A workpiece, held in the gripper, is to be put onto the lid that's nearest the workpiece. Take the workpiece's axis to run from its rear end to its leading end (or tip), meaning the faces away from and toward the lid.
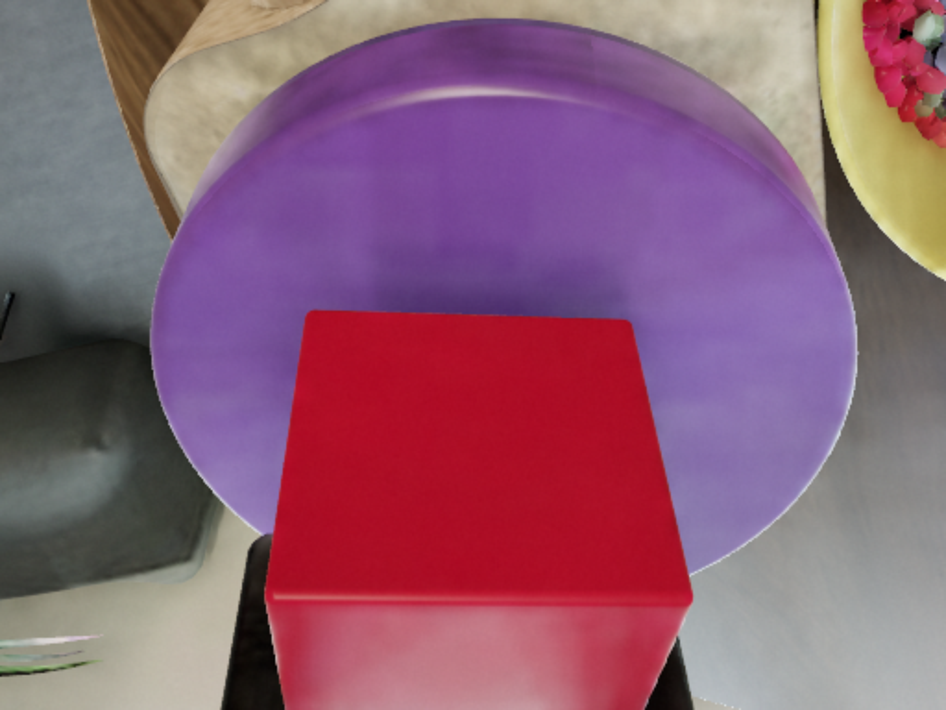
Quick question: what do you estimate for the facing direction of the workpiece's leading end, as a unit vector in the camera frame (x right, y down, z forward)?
[-0.03, -0.71, 0.71]

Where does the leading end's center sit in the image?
(454, 508)

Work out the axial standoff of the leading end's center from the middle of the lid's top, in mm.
22

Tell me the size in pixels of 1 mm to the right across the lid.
7.5

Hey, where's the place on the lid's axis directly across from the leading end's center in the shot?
(496, 550)

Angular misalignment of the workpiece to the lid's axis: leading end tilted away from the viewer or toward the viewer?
toward

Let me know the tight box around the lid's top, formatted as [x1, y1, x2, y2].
[150, 90, 856, 613]

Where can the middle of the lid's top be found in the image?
(499, 417)

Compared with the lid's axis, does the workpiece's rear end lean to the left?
no

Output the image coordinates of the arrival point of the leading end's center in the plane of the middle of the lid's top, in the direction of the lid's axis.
(463, 375)

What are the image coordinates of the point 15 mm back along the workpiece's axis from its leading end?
(456, 632)

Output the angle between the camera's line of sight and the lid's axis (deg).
45.2

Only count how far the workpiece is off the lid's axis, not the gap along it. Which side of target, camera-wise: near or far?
Near.

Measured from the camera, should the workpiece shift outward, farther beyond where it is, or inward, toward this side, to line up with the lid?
Outward
